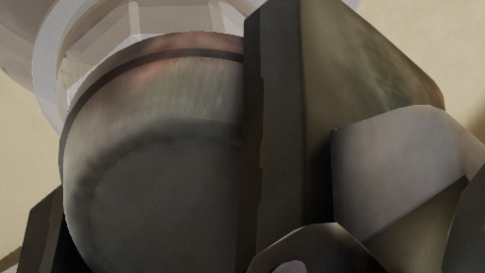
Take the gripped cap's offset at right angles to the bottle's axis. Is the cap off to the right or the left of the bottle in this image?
The right
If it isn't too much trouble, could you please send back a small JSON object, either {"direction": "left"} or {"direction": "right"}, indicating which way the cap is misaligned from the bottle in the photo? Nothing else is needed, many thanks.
{"direction": "right"}
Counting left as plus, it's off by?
-3 mm
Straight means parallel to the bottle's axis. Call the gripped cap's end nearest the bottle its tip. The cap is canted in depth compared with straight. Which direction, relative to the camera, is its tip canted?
Away from the camera
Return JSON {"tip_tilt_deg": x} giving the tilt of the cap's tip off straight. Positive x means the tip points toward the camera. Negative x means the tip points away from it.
{"tip_tilt_deg": -4}
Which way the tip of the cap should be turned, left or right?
It should be turned to the left.
